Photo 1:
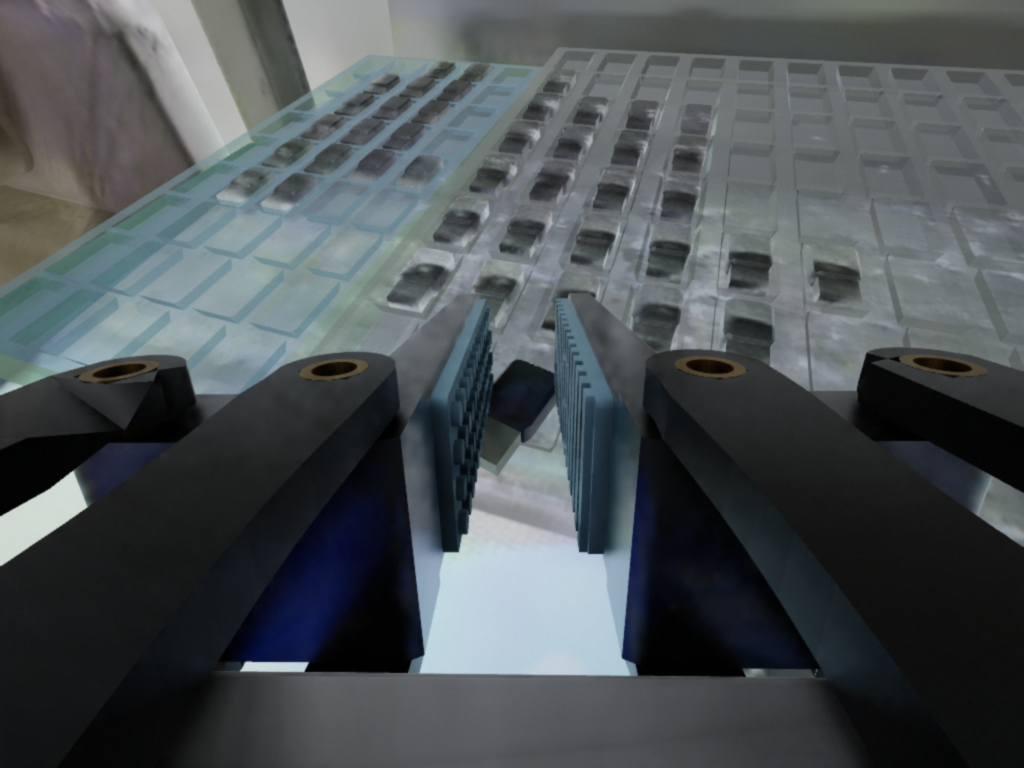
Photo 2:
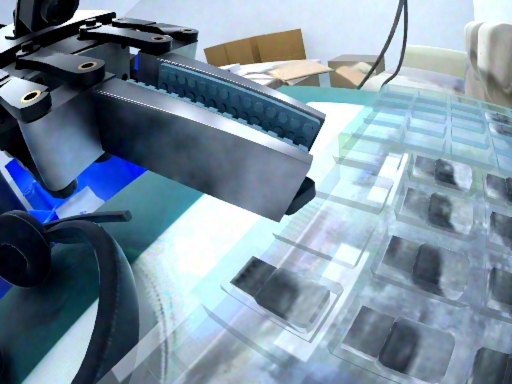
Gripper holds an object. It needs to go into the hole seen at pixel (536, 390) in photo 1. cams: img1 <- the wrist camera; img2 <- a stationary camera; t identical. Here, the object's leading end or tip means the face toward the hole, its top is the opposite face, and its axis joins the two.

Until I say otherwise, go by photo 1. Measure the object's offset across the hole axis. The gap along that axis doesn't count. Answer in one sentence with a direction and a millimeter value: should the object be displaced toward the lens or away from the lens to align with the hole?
It should be displaced 17 mm away from the lens.

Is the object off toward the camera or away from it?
toward

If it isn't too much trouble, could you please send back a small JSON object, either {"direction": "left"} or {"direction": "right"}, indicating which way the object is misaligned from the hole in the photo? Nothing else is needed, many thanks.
{"direction": "left"}

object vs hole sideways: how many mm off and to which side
7 mm, left

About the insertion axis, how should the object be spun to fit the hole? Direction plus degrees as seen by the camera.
CCW 13.7°
